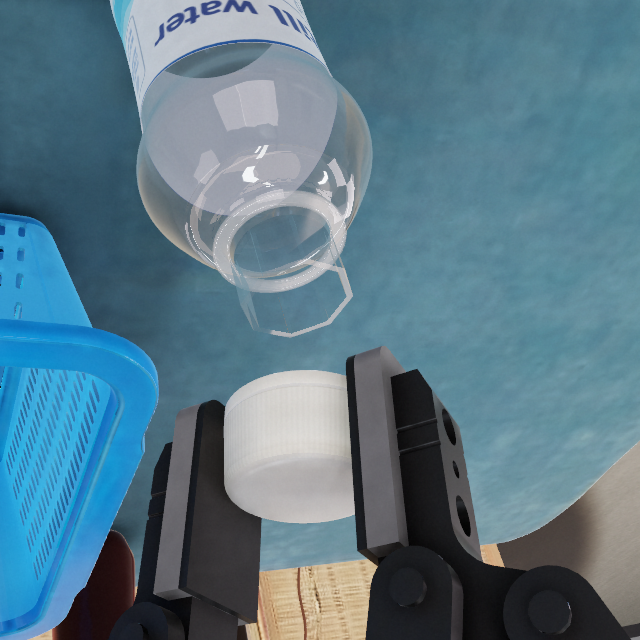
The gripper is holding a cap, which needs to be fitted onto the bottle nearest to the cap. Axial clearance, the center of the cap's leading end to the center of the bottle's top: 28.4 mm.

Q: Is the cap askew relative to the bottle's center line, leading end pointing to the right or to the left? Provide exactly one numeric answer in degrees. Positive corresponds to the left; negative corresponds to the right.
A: -13

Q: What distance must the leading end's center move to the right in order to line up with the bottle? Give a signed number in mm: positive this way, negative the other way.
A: 5.3

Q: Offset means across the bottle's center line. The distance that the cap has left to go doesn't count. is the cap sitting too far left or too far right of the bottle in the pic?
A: too far left

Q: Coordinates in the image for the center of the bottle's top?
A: (298, 300)

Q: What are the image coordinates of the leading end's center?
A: (304, 413)

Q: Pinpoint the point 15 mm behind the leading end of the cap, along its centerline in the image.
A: (305, 484)

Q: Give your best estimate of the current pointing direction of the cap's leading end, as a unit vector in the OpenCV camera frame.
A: [-0.02, -0.79, 0.62]

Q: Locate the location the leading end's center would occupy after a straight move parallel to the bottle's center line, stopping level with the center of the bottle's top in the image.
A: (274, 305)
